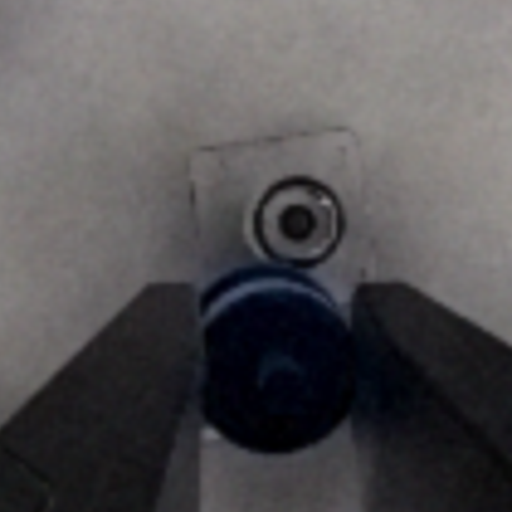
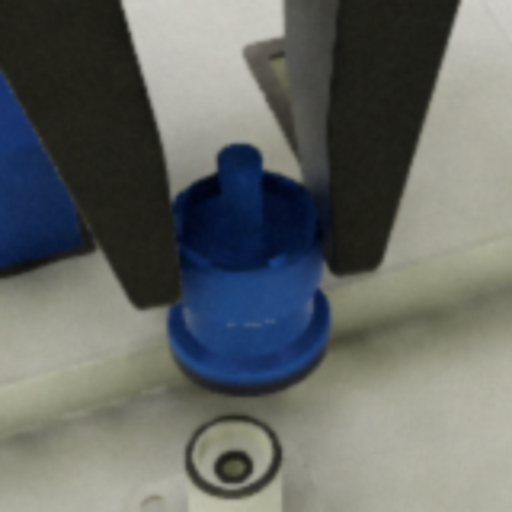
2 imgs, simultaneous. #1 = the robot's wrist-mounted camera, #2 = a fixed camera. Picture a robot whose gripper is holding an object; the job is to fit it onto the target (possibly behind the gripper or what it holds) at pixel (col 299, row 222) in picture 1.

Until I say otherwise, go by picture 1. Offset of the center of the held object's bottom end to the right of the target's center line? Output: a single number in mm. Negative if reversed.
-3.6
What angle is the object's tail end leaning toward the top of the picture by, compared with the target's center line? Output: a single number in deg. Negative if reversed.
-6
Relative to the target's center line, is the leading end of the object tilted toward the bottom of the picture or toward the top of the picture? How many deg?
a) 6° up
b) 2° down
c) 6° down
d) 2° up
a
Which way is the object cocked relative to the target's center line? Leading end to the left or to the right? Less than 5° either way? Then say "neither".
neither
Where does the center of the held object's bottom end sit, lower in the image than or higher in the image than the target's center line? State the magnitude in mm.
lower, 10.6 mm
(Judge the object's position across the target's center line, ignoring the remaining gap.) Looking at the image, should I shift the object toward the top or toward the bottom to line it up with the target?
Shift it toward the top of the image.
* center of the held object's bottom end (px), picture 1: [261, 340]
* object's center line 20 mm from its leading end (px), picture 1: [282, 386]
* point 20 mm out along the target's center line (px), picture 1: [326, 218]
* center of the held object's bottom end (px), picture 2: [250, 338]
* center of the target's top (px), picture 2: [232, 453]
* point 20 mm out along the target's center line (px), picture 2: [225, 314]
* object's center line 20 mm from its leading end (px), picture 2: [240, 174]
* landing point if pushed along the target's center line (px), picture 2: [250, 348]
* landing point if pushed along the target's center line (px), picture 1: [260, 338]
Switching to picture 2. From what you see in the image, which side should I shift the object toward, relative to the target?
The left
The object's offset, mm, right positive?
2.0 mm
